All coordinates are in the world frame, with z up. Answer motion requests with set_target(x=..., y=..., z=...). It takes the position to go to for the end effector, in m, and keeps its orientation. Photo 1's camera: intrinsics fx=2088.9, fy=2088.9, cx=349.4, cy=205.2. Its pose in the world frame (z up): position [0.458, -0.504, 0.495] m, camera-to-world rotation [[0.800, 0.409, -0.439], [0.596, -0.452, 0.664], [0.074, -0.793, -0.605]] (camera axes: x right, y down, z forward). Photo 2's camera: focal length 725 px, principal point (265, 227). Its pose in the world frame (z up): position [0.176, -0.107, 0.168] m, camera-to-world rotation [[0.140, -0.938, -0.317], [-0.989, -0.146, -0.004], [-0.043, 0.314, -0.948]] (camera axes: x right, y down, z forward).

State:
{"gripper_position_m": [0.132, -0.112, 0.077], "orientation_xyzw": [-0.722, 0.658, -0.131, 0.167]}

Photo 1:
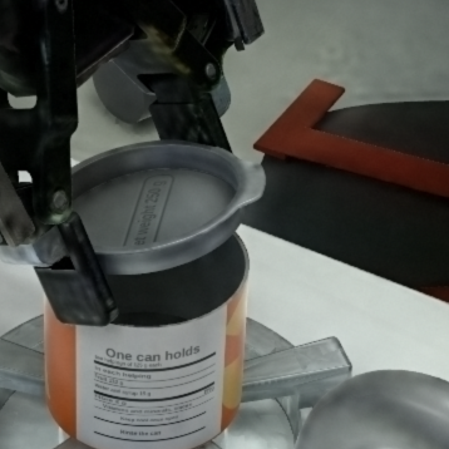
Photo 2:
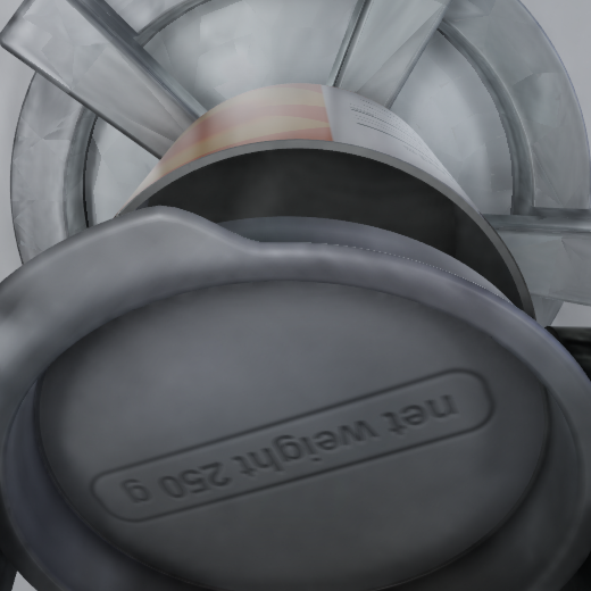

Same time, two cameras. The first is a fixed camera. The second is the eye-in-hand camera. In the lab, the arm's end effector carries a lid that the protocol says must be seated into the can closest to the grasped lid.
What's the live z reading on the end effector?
0.077 m
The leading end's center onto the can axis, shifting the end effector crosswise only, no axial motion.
set_target(x=0.132, y=-0.113, z=0.077)
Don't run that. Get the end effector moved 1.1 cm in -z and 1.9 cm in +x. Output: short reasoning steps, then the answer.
Now at [0.132, -0.112, 0.077]
Move by [0.019, 0.000, -0.011]
x: 0.132 + 0.019 = 0.151
y: -0.112 + 0.000 = -0.112
z: 0.077 - 0.011 = 0.066
Final answer: set_target(x=0.151, y=-0.112, z=0.066)
